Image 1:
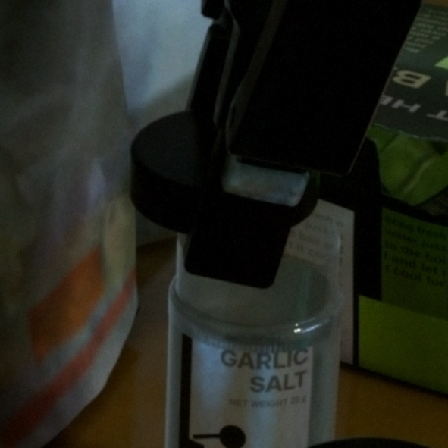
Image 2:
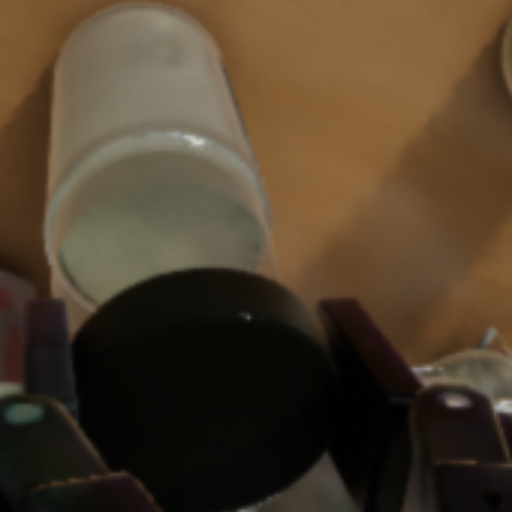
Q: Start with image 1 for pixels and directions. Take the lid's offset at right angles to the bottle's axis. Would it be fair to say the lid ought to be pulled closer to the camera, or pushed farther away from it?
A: pushed
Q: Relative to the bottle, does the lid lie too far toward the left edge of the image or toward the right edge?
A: It lies too far toward the left edge.
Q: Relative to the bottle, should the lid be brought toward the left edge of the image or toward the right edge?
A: It should be brought toward the right edge.
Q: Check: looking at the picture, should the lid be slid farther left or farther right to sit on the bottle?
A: Farther right
